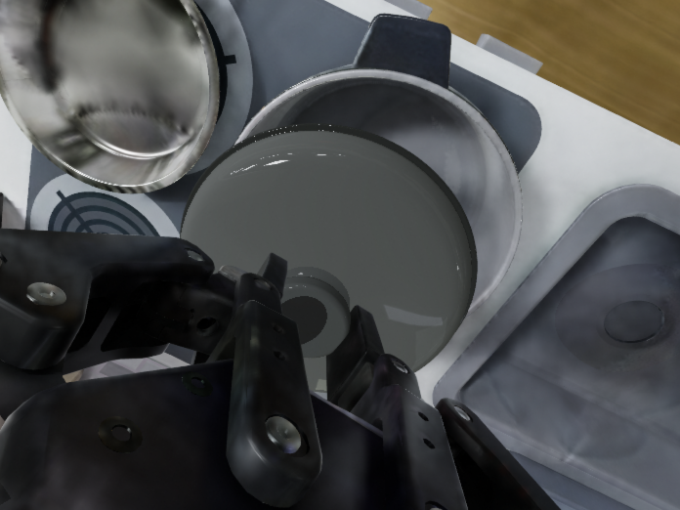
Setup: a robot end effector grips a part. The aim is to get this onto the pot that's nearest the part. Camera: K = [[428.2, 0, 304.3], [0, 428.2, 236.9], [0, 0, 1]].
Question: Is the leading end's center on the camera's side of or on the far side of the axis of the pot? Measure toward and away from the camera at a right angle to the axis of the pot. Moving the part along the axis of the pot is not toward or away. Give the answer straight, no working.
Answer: far side
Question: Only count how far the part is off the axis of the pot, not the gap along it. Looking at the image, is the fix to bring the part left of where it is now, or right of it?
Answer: The fix is to bring it right.
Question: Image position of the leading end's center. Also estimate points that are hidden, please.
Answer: (320, 270)
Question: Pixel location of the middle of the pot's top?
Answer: (360, 228)
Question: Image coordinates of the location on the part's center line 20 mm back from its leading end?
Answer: (311, 298)
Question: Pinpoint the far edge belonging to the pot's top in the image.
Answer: (326, 339)
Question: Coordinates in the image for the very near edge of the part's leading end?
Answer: (357, 127)
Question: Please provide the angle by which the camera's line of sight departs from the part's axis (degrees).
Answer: 33
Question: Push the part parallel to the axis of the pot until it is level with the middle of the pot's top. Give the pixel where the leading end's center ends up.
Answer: (325, 255)
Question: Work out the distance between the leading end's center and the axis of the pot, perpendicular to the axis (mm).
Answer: 20.6
